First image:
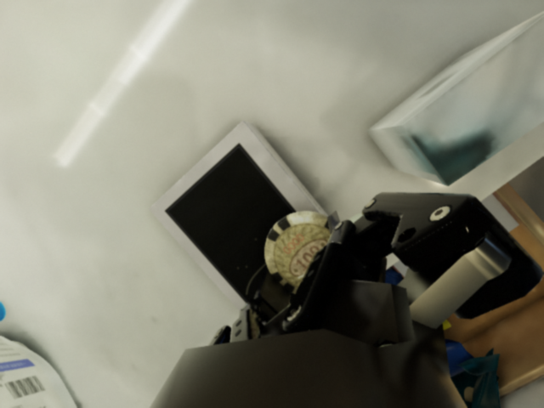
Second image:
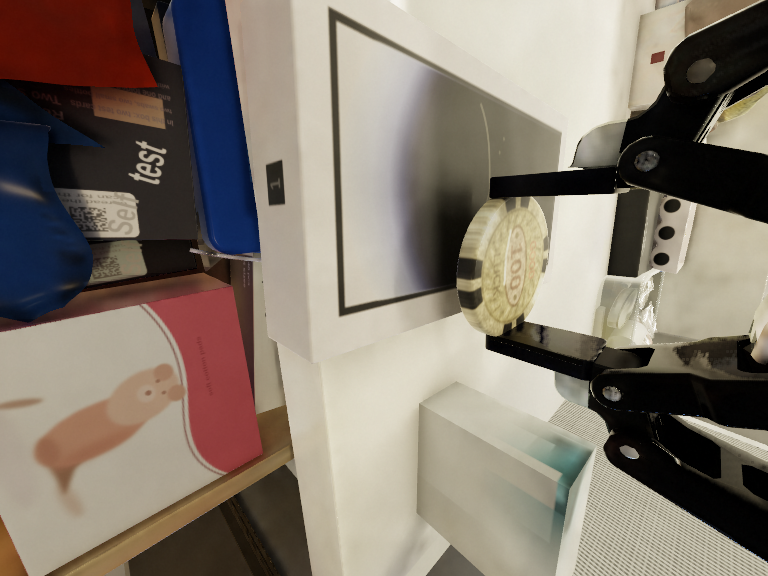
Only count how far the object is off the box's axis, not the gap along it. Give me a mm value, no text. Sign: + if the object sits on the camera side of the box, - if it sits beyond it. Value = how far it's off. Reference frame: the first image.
17
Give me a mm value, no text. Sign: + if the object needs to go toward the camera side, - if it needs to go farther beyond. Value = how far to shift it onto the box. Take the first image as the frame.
-17
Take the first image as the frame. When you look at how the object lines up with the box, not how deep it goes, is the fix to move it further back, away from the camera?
Yes
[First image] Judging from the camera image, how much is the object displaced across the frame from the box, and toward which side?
23 mm toward the right
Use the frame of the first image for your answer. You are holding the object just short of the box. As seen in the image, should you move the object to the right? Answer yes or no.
No
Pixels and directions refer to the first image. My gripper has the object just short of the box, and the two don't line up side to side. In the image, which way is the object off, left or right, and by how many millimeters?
Right, 23 mm
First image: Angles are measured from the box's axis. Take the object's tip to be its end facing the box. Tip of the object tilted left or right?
Left
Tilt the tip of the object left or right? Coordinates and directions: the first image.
Right
